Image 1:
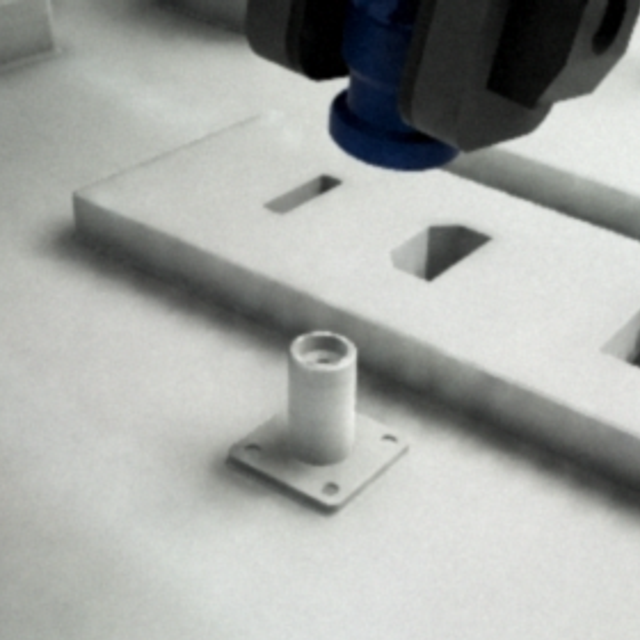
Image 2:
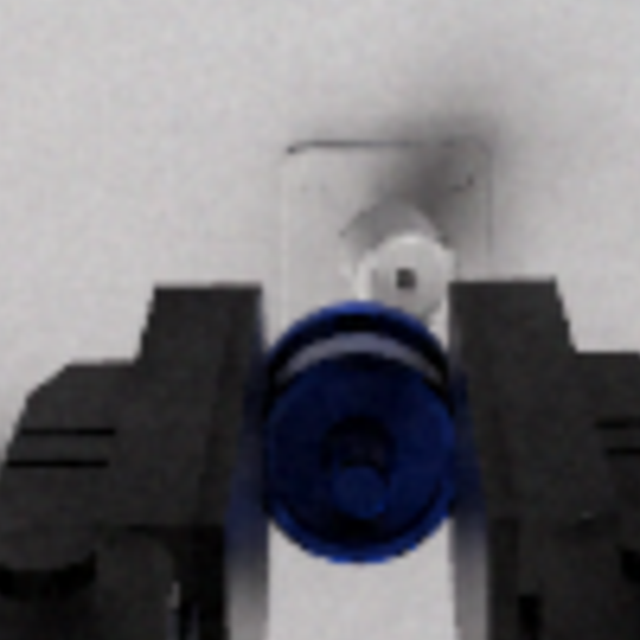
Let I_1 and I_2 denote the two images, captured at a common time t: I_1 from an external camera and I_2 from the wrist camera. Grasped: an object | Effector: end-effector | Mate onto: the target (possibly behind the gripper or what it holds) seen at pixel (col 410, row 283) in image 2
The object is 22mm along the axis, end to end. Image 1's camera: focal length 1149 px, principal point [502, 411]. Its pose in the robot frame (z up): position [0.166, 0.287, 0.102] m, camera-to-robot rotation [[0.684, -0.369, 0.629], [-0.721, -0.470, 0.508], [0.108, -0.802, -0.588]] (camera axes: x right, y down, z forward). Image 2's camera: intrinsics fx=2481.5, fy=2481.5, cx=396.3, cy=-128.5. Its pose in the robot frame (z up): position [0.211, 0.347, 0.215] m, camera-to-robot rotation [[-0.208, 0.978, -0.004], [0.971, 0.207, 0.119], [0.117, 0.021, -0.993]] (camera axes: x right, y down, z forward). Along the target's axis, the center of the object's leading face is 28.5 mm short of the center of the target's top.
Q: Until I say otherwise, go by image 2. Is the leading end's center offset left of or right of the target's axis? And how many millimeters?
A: left, 7.0 mm
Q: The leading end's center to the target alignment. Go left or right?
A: right
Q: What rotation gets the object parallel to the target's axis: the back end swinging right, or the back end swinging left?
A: right
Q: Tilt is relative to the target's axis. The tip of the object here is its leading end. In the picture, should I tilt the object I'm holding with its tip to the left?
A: Yes
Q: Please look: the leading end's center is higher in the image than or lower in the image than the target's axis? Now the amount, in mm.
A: lower, 2.7 mm
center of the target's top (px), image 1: [322, 349]
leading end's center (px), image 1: [394, 139]
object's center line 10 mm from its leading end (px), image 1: [407, 50]
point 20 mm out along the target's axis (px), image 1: [325, 199]
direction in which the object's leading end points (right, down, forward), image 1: [-0.19, 0.76, 0.63]
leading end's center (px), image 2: [357, 405]
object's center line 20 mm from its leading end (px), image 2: [358, 483]
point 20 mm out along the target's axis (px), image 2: [445, 336]
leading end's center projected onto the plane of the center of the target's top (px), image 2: [320, 320]
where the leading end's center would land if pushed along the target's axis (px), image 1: [382, 360]
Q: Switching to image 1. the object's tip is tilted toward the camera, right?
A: no
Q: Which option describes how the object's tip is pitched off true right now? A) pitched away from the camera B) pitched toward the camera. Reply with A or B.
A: A
